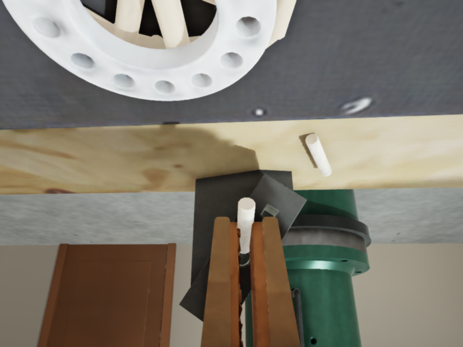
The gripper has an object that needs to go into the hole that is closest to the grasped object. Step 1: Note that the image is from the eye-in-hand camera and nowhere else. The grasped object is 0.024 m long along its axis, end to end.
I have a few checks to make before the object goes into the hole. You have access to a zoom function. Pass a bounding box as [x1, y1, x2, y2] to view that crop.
[150, 170, 300, 320]
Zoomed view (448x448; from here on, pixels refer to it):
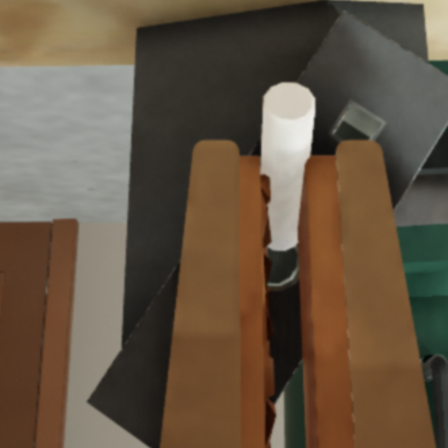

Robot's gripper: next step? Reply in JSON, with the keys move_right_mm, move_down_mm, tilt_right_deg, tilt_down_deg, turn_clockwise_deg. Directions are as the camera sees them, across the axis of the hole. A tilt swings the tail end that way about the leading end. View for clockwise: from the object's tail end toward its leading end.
{"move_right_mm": -0.6, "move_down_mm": 2.7, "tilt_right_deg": -2, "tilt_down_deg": 28, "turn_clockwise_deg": 0}

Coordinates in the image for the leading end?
(279, 232)

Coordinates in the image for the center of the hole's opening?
(274, 258)

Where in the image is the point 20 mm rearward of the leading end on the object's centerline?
(287, 123)

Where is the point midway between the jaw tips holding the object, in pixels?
(284, 179)

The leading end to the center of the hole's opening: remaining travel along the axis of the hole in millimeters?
Can't tell exactly from nearly end-on: about 5 to 18 mm. A side view would settle it.

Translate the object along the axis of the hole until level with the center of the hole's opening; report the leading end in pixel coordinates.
(278, 234)
